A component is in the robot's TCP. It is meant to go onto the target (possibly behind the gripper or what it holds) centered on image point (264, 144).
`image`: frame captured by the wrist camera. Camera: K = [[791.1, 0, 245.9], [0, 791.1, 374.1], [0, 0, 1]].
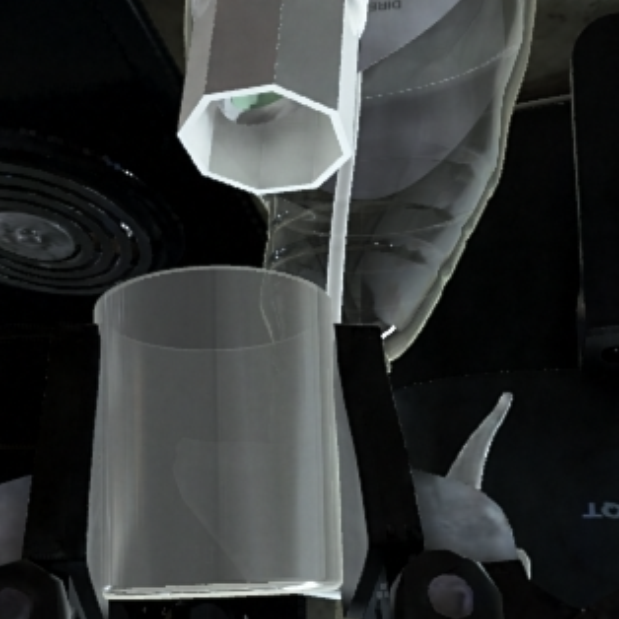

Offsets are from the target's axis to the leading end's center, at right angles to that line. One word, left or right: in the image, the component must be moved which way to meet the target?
right
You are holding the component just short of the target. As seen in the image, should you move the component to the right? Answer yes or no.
Yes
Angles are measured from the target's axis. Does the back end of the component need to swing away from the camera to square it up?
No
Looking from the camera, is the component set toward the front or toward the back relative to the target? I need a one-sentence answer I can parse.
It is set toward the front.
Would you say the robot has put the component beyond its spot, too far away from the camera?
No
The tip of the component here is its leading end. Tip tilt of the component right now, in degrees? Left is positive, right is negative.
+8°
